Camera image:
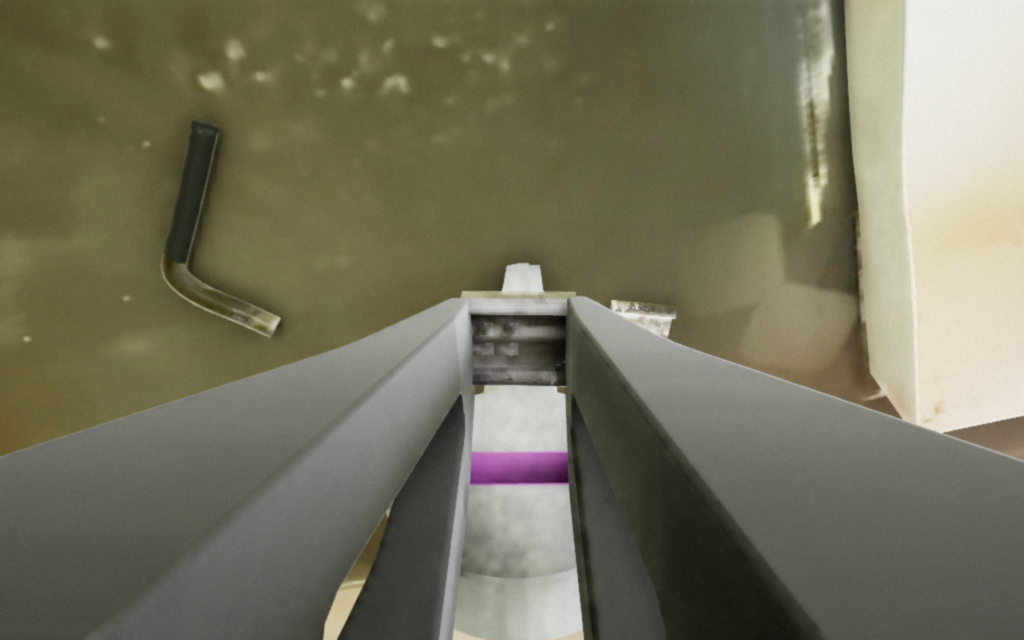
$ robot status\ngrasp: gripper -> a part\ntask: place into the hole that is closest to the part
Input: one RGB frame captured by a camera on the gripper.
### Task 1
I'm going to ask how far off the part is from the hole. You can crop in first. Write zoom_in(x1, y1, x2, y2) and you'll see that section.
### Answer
zoom_in(410, 280, 670, 540)
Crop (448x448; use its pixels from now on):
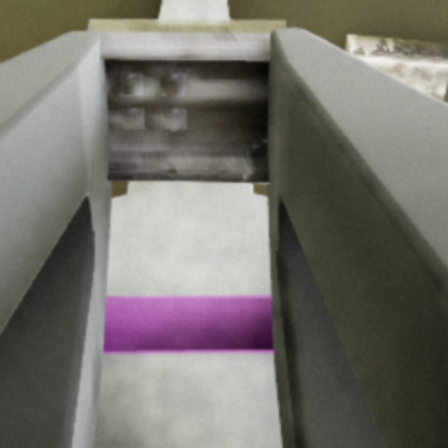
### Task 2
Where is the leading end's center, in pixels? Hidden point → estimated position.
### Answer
[189, 173]
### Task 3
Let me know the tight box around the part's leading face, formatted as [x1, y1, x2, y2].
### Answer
[94, 158, 283, 189]
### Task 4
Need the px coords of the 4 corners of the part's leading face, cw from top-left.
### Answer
[100, 158], [283, 161], [283, 189], [94, 186]
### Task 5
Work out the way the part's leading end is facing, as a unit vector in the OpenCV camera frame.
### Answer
[0.03, 0.86, 0.51]
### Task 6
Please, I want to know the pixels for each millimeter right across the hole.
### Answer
11.6
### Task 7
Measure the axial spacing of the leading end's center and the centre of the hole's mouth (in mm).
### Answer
14.3 mm
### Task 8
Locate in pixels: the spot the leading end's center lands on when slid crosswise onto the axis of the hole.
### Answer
[181, 190]
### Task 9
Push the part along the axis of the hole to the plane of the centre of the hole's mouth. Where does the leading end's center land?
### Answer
[193, 305]
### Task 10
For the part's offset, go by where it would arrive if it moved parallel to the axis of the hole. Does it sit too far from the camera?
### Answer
Yes.
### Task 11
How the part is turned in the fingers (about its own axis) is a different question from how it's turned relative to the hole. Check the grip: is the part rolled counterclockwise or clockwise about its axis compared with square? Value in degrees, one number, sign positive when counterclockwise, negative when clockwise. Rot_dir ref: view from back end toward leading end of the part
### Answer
-2.6
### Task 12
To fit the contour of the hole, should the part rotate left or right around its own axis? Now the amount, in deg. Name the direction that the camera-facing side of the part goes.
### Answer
Right, 2.6 degrees
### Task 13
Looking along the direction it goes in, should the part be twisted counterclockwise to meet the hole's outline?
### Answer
Yes.
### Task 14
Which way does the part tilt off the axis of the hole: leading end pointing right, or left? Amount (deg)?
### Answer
Left, 0.1 degrees
